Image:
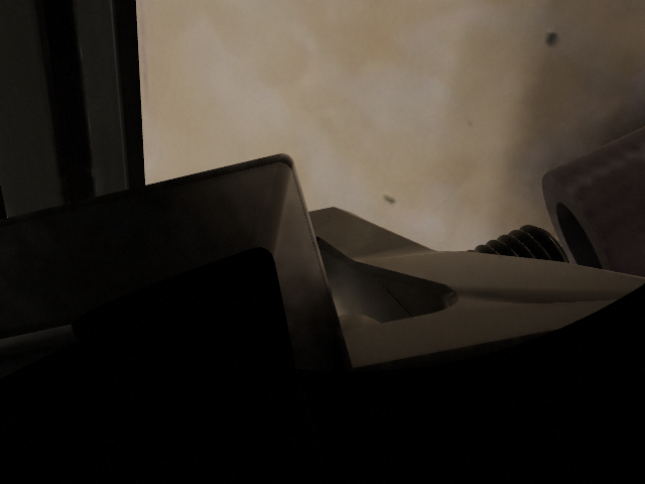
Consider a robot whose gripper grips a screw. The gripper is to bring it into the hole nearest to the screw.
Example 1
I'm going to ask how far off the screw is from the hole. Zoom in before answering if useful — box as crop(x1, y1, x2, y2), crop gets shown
crop(395, 80, 645, 330)
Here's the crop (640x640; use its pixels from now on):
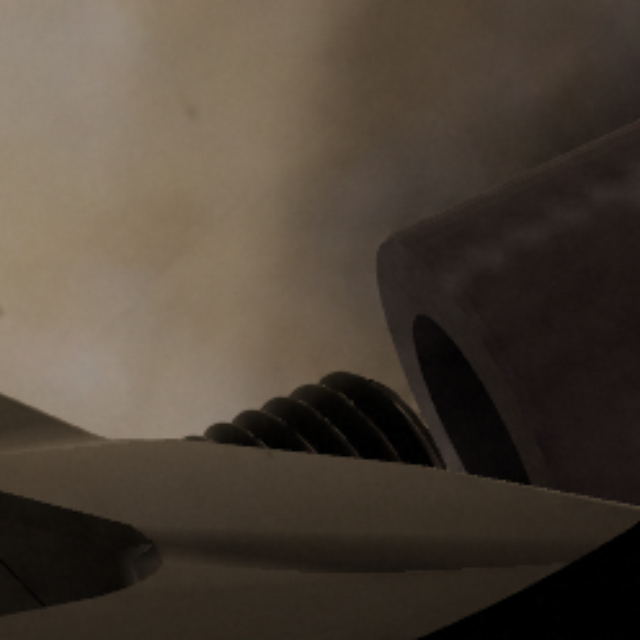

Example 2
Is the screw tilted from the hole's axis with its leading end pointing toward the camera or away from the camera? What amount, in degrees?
Away, 15°

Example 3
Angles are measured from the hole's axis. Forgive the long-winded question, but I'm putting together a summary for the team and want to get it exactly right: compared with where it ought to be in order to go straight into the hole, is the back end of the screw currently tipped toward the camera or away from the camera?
Toward

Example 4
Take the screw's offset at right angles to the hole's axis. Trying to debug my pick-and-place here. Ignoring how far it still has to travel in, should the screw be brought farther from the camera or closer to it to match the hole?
Farther
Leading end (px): (402, 463)
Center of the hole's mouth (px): (476, 434)
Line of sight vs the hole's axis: 78°
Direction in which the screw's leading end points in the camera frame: [0.91, -0.38, 0.15]
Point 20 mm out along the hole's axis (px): (196, 559)
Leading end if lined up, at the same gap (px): (378, 477)
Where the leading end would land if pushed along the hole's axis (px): (509, 415)
